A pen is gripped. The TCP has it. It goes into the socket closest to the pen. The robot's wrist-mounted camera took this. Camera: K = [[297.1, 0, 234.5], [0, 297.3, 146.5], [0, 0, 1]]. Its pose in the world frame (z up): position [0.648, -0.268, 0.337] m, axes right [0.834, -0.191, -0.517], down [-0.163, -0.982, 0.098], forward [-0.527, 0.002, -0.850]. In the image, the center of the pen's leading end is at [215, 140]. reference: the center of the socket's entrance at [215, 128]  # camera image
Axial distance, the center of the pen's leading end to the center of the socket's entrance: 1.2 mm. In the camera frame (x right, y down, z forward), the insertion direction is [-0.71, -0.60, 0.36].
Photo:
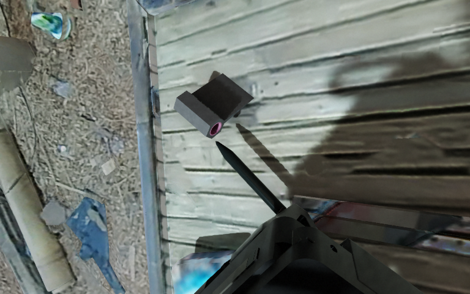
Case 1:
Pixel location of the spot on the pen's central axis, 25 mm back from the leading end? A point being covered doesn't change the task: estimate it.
[239, 166]
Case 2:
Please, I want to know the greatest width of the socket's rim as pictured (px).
14
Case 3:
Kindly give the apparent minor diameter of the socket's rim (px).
6
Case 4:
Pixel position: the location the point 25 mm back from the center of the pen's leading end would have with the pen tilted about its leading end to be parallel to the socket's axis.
[241, 163]
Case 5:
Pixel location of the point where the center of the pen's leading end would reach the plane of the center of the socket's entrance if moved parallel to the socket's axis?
[214, 139]
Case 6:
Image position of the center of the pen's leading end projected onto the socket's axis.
[217, 129]
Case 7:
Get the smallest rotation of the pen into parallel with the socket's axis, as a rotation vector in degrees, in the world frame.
[-1, 0, 6]
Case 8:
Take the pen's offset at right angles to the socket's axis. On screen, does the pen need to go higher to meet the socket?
Yes
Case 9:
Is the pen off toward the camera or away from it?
away
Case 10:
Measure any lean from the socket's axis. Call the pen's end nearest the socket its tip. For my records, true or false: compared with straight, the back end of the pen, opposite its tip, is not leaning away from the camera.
False
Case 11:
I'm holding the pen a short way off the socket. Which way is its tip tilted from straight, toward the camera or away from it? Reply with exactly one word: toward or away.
toward
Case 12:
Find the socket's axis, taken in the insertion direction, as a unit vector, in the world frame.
[-0.68, 0.73, 0.00]
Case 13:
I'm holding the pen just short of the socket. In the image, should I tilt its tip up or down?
Down
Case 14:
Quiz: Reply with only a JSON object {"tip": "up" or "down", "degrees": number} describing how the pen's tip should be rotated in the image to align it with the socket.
{"tip": "down", "degrees": 5}
